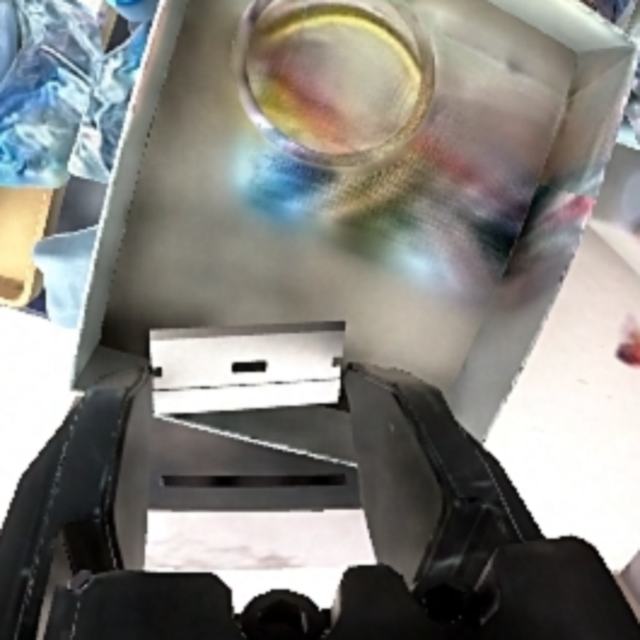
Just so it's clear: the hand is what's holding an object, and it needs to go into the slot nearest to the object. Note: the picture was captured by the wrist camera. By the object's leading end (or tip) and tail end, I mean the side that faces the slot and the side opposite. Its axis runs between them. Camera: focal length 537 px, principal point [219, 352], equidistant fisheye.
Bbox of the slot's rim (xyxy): [160, 474, 349, 486]
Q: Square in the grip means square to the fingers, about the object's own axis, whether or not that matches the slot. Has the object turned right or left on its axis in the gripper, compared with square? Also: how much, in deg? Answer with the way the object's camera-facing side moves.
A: Right, 6 deg
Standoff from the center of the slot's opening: 17.8 mm
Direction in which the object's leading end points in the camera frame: [0.00, 0.87, 0.49]
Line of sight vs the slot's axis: 53 deg
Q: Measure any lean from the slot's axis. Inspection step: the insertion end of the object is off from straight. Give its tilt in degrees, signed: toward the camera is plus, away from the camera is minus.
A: -5°
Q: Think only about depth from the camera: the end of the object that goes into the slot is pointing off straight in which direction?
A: Away from the camera
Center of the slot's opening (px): [255, 481]
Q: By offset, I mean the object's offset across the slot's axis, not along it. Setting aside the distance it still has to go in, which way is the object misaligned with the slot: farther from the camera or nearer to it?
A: Farther
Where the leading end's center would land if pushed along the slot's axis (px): [245, 476]
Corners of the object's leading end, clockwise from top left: [154, 412], [335, 400], [337, 402], [154, 415]
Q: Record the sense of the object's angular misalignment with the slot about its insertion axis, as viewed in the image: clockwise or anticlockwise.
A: anticlockwise
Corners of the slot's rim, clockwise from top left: [162, 475], [345, 474], [349, 485], [160, 486]
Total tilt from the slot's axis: 5 deg
